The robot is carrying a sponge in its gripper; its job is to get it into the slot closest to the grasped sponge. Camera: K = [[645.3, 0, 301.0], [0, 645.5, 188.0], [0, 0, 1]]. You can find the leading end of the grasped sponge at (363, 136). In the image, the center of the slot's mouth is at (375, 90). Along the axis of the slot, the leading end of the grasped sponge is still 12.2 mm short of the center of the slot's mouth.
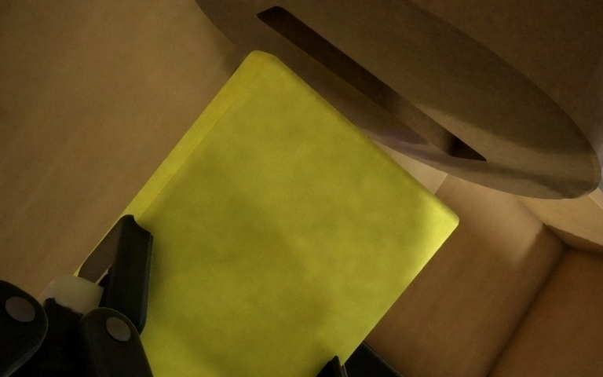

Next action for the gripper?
Tilt the sponge's back end 10° right and 7° closer to the camera, pivoting on its leading end. Shift the sponge 3 mm left. Then guide it straight in.

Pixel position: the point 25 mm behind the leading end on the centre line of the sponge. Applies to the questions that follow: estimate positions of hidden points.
(303, 210)

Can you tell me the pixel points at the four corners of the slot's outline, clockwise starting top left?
(253, 14), (279, 4), (491, 162), (450, 156)

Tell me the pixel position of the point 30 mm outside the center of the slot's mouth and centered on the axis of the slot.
(320, 189)

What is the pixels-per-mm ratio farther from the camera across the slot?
1.0

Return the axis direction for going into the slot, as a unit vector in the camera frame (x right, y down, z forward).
[0.49, -0.87, 0.08]

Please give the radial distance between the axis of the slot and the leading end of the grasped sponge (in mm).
3
